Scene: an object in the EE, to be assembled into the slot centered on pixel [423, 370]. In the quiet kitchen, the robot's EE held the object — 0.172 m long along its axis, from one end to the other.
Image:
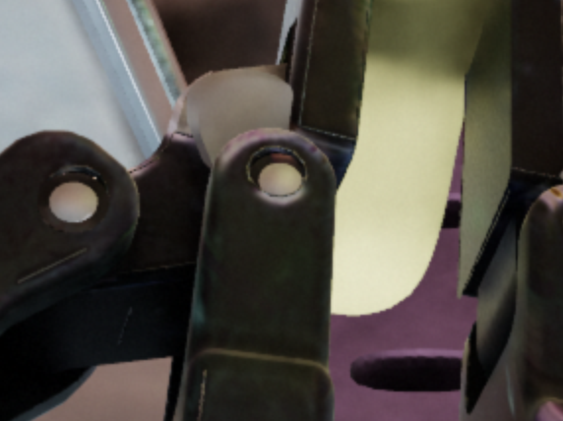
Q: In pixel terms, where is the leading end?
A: (334, 307)
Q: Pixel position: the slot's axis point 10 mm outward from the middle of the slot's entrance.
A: (419, 340)
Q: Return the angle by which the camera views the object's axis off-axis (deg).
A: 33°
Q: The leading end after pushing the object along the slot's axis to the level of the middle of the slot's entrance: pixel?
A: (347, 371)
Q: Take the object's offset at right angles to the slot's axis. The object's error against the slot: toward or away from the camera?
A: Away
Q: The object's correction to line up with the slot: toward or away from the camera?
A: Toward
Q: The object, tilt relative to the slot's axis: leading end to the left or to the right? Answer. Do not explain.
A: left
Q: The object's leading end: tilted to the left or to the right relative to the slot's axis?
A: left
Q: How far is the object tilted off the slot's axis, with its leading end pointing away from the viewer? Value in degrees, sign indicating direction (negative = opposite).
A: -1
